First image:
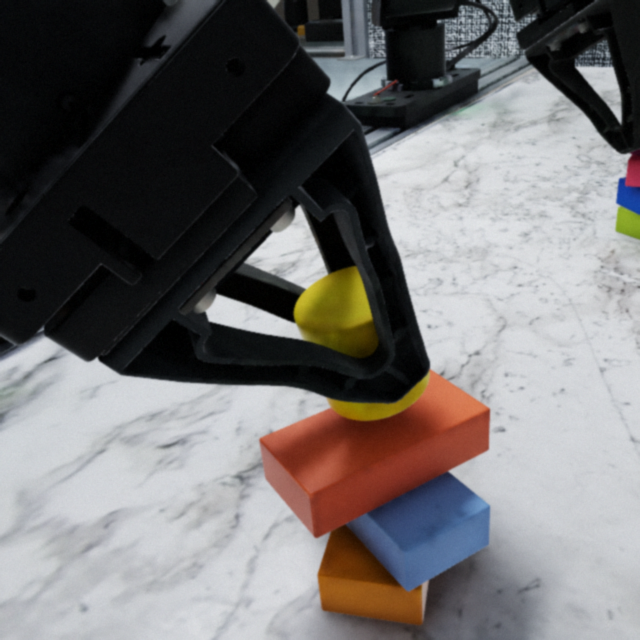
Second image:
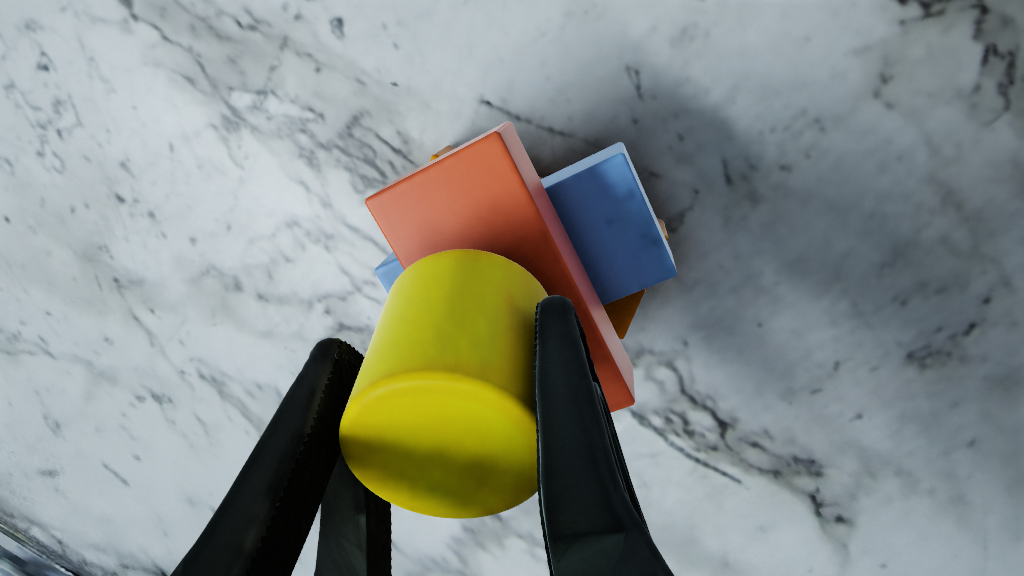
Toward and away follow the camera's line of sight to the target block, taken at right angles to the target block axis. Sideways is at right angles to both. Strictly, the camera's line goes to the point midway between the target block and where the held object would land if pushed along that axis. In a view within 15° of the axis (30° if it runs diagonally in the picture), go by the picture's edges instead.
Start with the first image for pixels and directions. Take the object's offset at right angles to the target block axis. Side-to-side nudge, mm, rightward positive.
-1 mm
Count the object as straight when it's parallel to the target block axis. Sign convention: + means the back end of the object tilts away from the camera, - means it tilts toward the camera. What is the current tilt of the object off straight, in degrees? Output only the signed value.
-7
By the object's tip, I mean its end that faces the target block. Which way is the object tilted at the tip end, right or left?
Right
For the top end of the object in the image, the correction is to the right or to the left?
right
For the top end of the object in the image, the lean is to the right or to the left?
left
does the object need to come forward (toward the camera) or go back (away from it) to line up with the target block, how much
forward, 4 mm
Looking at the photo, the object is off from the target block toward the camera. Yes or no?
No
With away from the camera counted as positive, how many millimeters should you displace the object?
-4 mm
